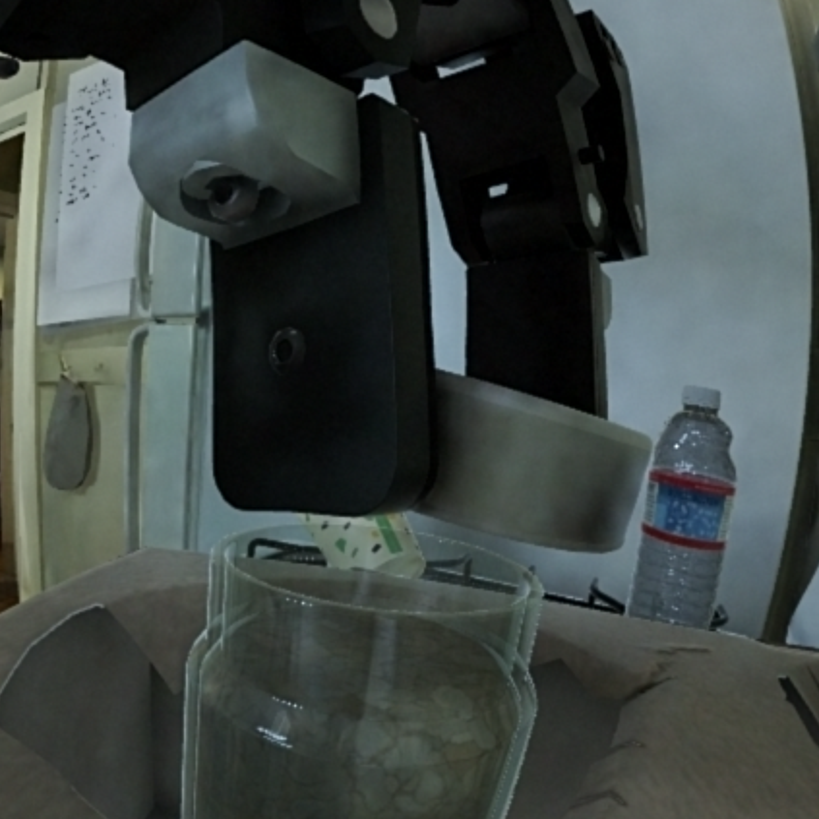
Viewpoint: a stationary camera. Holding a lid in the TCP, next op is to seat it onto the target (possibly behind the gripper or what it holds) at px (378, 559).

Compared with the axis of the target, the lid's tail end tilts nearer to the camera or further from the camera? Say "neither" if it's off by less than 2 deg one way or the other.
nearer

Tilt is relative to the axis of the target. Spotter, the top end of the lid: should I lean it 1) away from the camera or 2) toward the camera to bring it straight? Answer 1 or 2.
1

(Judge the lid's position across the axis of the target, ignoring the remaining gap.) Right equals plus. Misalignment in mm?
7.2 mm

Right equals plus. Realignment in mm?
-7.2 mm

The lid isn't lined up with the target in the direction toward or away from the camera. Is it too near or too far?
Too far

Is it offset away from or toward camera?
Away

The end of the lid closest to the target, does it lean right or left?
It leans left.

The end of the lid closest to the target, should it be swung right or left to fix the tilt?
It should be swung right.

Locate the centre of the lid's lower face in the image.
(448, 482)

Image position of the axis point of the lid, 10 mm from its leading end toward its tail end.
(469, 402)

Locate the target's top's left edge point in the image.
(217, 538)

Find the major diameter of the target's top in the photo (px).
335 px

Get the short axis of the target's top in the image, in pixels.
87 px

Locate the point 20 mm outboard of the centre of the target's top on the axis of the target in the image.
(395, 384)

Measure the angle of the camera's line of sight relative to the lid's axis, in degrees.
80.9 deg

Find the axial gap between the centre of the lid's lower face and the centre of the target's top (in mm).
9.0 mm

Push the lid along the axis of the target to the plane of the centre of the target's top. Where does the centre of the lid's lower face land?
(439, 554)
